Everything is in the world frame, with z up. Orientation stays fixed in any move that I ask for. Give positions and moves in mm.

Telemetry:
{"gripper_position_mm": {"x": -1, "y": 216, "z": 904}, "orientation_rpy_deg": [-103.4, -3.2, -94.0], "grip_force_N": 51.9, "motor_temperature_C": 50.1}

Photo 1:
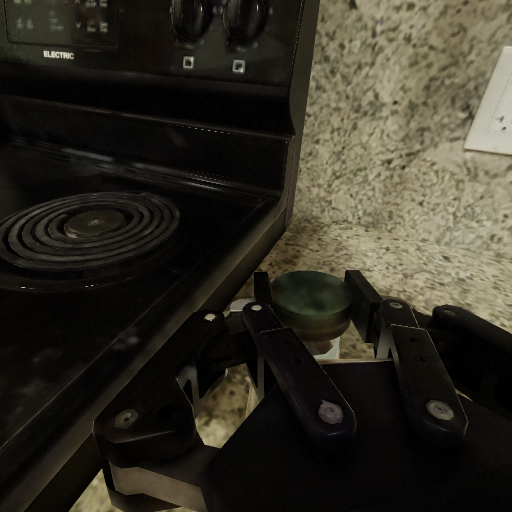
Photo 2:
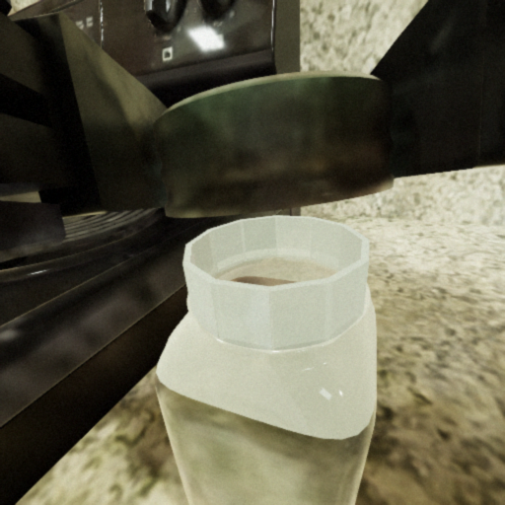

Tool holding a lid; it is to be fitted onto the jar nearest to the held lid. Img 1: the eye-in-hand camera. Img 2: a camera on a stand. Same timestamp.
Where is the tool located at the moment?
{"x": -1, "y": 216, "z": 904}
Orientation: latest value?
[-103.4, -3.2, -94.0]
